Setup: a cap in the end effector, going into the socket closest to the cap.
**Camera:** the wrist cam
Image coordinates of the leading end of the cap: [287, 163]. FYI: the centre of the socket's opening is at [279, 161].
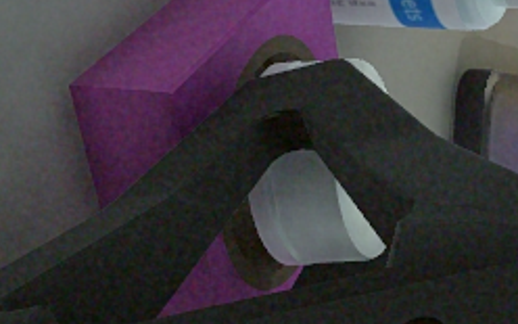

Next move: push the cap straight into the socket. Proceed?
No. Tilt the cap's back end 8° toward the bottom of the picture, pivoting on its leading end. Shift the cap 2.1 mm further from the camera. Then guide it straight in.
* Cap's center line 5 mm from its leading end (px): [321, 161]
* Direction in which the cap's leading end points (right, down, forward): [-0.94, 0.09, 0.34]
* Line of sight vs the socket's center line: 64°
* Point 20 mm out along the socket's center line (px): [414, 173]
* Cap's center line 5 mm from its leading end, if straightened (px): [320, 166]
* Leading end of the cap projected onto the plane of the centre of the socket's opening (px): [273, 161]
